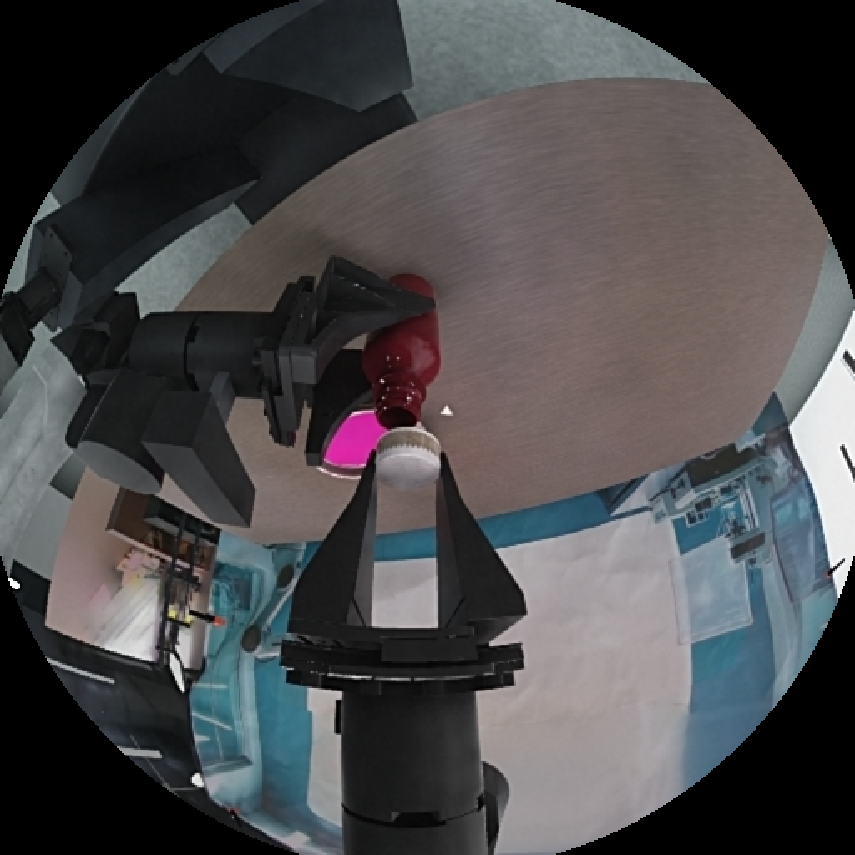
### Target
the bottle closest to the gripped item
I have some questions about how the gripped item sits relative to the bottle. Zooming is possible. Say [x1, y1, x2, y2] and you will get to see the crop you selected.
[350, 330, 520, 500]
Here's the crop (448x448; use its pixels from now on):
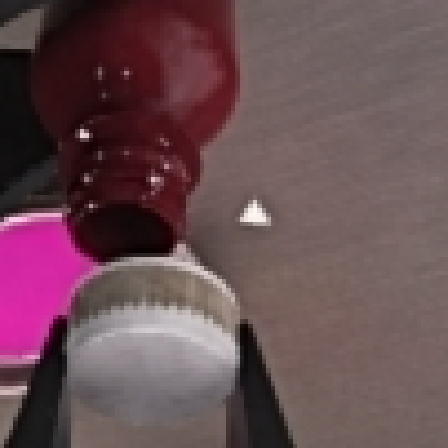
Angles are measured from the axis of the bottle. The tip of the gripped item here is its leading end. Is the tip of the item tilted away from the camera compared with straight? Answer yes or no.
yes
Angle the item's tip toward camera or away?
toward
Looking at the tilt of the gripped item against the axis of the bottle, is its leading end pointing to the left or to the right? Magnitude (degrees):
right, 0.8 degrees
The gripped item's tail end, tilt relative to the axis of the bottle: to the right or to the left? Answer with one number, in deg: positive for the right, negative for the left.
-0.8
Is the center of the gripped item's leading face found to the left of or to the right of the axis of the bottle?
right
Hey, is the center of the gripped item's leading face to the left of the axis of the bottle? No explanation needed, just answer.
no
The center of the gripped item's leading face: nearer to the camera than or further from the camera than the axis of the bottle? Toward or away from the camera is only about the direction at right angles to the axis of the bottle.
nearer
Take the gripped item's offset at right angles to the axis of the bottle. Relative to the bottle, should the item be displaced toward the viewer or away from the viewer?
Away from the viewer
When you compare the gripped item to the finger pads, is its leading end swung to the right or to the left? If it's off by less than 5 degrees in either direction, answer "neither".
neither
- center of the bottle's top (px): (124, 237)
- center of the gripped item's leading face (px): (152, 313)
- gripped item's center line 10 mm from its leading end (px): (150, 358)
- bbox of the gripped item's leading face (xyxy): [68, 255, 237, 361]
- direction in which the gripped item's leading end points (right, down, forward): [-0.01, -0.74, 0.68]
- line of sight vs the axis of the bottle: 51.9 degrees
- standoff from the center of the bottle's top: 28 mm
